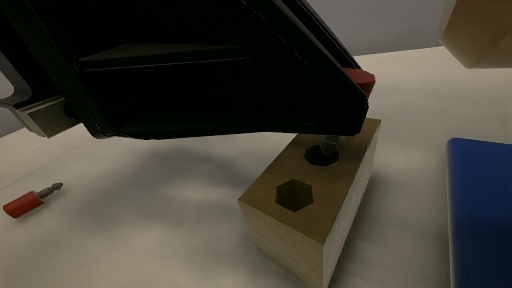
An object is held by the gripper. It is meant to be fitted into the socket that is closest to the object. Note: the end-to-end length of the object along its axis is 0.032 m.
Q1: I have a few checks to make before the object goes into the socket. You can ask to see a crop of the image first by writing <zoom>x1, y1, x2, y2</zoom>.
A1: <zoom>250, 60, 420, 230</zoom>
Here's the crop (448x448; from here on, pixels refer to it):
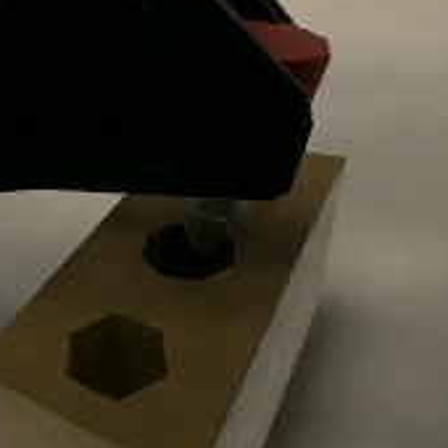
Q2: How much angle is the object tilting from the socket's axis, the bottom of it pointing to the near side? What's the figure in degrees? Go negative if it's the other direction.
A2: -2
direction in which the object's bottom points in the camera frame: [-0.02, 0.77, 0.64]
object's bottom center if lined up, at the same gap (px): (187, 245)
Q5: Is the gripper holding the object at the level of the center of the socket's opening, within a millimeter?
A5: yes
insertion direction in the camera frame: [0.20, 0.81, 0.56]
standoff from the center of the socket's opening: 0.001 m
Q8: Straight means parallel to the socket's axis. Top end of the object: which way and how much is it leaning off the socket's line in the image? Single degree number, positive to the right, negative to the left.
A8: 13°
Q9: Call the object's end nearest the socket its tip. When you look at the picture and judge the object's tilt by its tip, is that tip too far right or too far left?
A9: The tip is too far left.
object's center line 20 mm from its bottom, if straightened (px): (200, 126)
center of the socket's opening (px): (187, 249)
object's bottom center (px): (199, 247)
